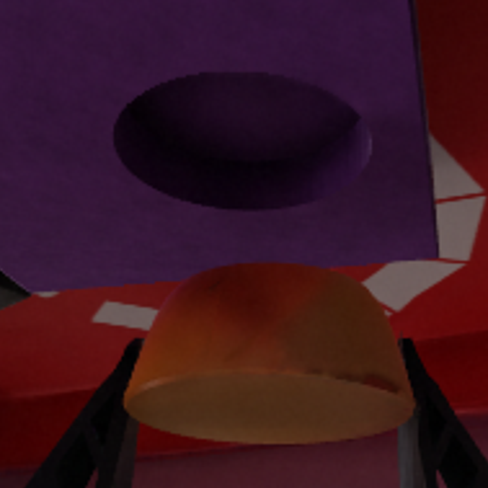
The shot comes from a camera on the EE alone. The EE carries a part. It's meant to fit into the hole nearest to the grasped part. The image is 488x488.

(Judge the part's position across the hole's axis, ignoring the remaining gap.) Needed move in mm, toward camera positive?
4.2 mm

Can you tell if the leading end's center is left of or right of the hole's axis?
right

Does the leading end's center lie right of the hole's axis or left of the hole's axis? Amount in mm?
4.8 mm right

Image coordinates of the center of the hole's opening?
(244, 150)

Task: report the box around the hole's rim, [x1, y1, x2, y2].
[113, 71, 371, 210]

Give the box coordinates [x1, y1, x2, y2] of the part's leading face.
[166, 258, 380, 337]

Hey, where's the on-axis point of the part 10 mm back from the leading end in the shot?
(272, 368)

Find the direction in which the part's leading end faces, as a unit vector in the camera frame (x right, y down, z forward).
[0.00, -0.92, 0.40]

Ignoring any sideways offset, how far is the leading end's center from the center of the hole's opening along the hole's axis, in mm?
23.2 mm

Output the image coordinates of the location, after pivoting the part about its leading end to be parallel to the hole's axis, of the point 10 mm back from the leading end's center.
(273, 368)

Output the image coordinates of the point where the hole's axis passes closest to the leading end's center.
(240, 291)
